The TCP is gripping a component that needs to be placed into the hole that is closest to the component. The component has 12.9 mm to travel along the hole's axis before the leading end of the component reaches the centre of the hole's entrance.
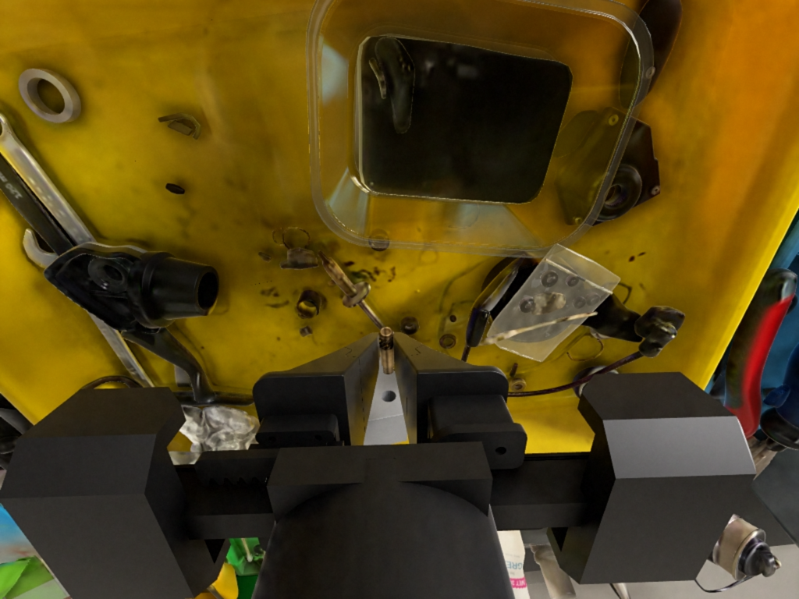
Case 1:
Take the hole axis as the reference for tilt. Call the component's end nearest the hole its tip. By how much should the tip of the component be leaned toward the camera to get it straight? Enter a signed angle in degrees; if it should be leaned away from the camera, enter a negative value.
12°

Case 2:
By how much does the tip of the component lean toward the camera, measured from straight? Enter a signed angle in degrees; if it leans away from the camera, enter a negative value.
-12°

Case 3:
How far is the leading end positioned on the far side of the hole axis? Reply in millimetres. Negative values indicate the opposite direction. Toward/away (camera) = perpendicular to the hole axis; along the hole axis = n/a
8.0
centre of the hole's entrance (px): (388, 396)
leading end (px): (388, 369)
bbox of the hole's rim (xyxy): [381, 390, 396, 402]
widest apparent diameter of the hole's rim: 15 px
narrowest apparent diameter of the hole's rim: 12 px
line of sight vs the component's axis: 35°
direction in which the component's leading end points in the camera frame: [0.01, 0.72, 0.69]
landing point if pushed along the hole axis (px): (388, 385)
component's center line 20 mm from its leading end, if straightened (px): (387, 342)
